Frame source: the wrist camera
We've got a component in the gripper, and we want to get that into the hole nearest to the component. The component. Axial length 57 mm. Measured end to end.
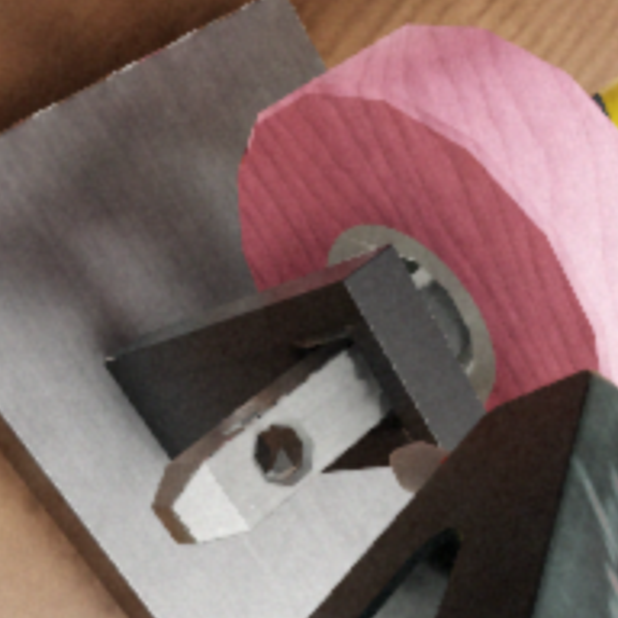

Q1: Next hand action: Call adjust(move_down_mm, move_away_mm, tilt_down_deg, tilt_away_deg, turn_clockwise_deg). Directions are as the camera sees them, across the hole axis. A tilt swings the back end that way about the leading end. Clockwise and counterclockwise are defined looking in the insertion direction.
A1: adjust(-2.7, 0.1, -10, 16, 0)
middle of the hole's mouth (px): (283, 450)
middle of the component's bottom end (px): (399, 459)
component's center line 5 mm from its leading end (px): (415, 466)
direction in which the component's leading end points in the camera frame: [-0.41, -0.21, 0.89]
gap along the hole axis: 25.4 mm
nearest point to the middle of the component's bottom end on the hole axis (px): (396, 435)
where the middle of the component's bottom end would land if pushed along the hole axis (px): (285, 471)
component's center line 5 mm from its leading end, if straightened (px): (425, 457)
